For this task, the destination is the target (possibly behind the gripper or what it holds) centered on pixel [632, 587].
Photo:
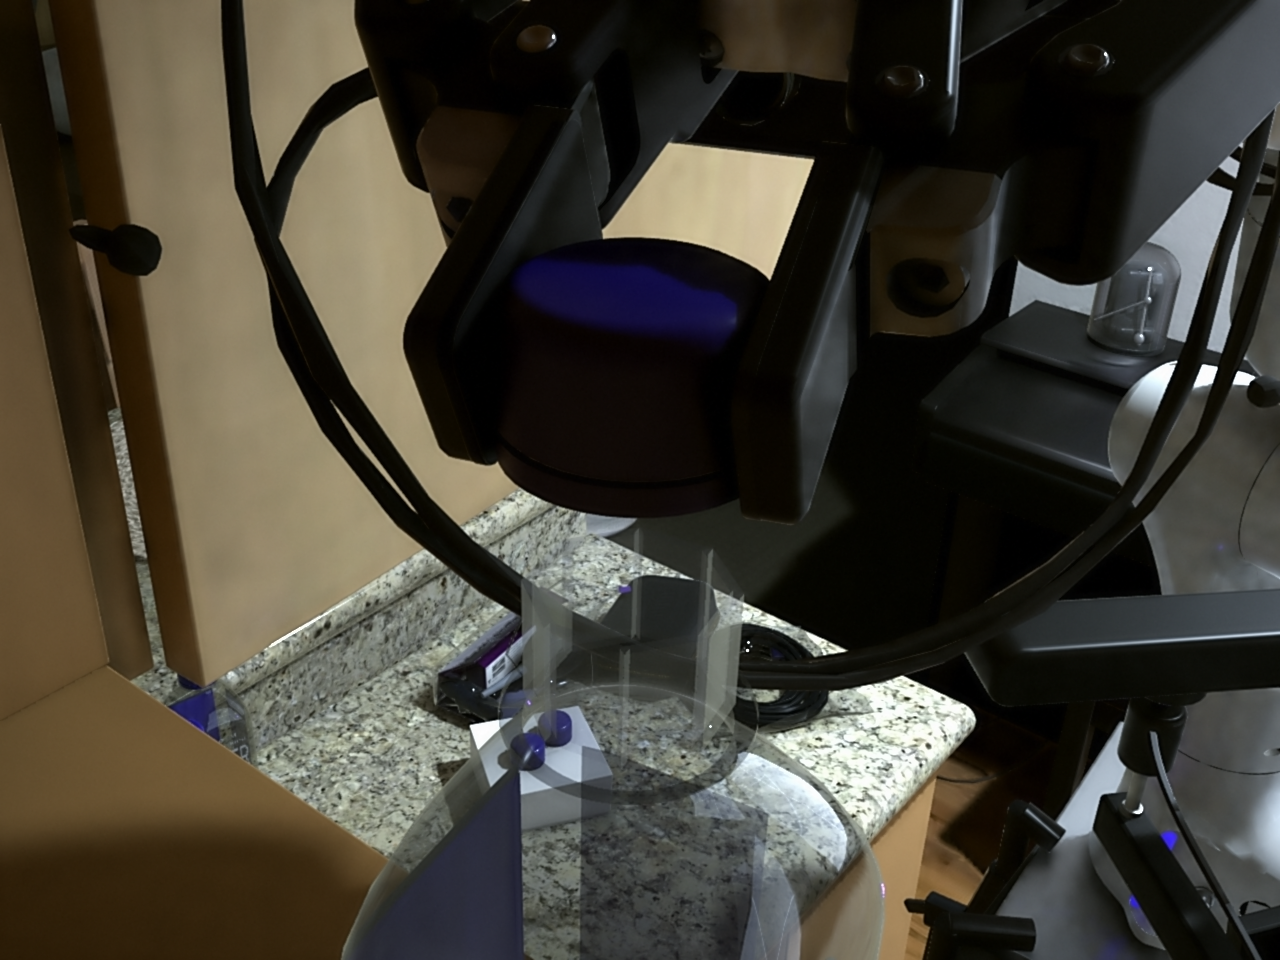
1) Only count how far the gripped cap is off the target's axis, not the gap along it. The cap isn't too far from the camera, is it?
Yes, it is.
